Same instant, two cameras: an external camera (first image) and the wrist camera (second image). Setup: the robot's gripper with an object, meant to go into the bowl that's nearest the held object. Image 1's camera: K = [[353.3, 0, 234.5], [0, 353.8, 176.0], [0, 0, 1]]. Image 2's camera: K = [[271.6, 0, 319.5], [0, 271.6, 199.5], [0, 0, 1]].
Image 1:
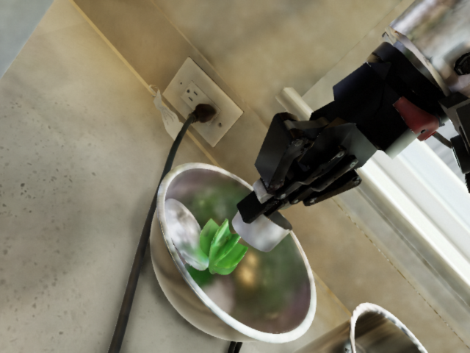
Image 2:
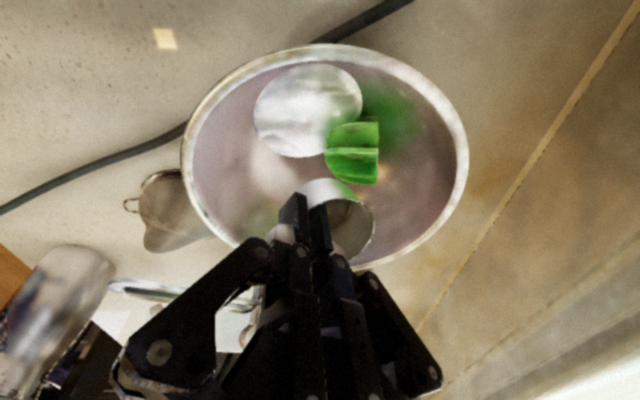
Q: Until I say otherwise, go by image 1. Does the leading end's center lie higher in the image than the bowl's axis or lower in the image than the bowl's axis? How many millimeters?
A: Lower, 0.9 mm

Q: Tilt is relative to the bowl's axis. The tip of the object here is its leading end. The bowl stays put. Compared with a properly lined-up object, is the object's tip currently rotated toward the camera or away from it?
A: The tip is rotated 13° toward the camera.

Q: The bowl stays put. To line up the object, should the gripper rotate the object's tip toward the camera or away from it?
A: Rotate the tip 13° away from the camera.

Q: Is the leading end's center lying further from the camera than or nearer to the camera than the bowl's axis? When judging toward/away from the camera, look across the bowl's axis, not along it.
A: Nearer

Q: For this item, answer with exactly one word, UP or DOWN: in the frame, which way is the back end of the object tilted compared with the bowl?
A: UP

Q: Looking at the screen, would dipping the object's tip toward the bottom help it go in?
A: No

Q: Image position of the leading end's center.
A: (250, 236)

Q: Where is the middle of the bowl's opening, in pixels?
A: (245, 239)

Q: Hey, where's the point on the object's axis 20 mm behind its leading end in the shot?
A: (263, 220)

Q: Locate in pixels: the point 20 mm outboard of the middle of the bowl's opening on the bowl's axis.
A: (259, 227)

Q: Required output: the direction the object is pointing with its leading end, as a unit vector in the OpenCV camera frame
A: [-0.59, 0.79, 0.20]

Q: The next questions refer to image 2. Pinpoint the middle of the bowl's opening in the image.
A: (324, 198)

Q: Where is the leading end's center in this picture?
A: (321, 206)

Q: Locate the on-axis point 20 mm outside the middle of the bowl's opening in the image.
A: (324, 218)

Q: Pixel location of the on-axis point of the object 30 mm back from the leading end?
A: (333, 233)

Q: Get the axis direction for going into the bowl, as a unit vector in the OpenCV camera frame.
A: [0.00, -0.67, 0.74]

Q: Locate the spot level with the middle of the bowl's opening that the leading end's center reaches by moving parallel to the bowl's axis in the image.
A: (321, 198)

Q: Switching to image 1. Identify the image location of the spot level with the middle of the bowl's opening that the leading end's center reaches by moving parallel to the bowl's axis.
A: (244, 240)
